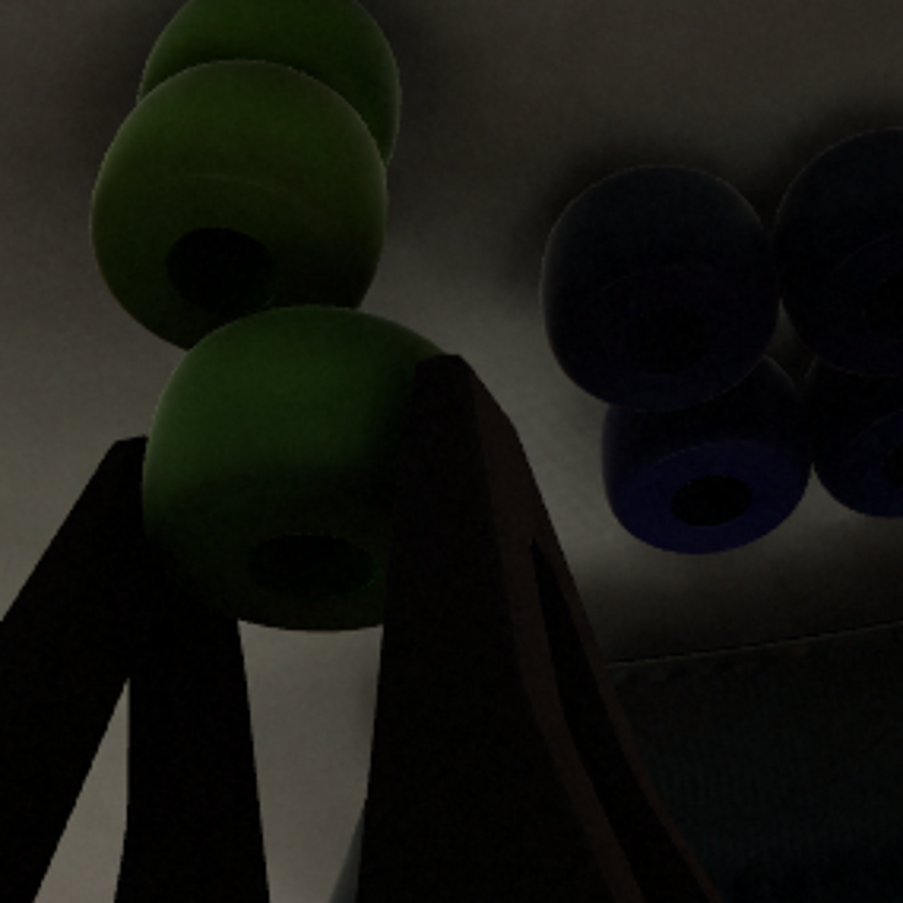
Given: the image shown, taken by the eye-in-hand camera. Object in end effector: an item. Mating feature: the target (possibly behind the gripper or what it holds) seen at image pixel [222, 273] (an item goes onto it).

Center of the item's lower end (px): (320, 391)
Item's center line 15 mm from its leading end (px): (312, 533)
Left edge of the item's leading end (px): (176, 368)
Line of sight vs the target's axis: 42°
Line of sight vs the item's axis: 52°
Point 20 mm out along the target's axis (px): (174, 431)

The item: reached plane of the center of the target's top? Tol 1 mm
No
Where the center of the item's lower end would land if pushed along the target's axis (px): (332, 326)
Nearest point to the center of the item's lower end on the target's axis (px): (203, 336)

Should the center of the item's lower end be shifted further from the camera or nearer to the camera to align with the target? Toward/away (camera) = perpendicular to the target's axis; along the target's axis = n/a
Nearer

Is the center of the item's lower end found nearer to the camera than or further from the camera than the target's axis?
Further

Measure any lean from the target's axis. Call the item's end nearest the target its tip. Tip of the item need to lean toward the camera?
No

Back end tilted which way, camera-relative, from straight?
Away from the camera.

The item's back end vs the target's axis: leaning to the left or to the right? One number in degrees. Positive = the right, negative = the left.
6
